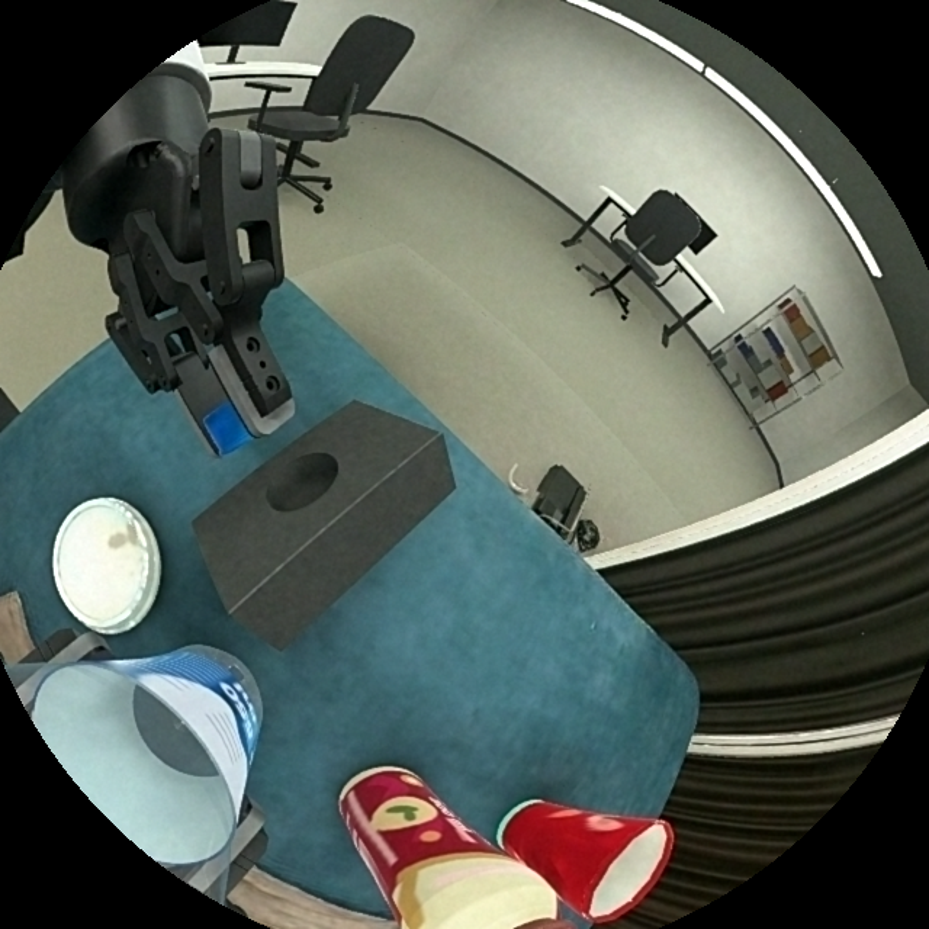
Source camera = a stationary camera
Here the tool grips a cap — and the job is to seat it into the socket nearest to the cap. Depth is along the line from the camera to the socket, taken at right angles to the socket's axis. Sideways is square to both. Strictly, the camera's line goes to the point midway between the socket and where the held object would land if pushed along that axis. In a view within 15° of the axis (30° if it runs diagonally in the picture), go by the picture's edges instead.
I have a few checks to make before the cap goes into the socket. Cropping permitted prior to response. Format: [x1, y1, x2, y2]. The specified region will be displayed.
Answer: [170, 370, 380, 580]
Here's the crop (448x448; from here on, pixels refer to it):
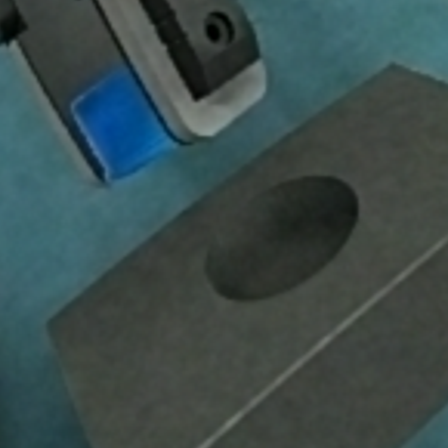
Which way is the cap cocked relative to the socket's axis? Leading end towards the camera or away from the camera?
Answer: towards
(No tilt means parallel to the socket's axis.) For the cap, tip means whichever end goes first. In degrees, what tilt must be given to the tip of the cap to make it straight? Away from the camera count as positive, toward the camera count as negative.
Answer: +18°
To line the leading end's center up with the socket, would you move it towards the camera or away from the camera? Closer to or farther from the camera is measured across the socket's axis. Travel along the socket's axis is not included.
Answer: towards
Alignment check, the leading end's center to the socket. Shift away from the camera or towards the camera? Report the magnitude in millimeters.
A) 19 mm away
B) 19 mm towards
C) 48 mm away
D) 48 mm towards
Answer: B
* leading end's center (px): (174, 138)
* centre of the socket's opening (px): (279, 233)
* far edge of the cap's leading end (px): (174, 132)
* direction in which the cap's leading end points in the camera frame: [0.38, 0.81, 0.44]
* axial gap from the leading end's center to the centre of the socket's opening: 20 mm
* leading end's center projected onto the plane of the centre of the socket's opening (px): (219, 214)
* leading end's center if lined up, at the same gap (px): (231, 150)
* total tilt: 18°
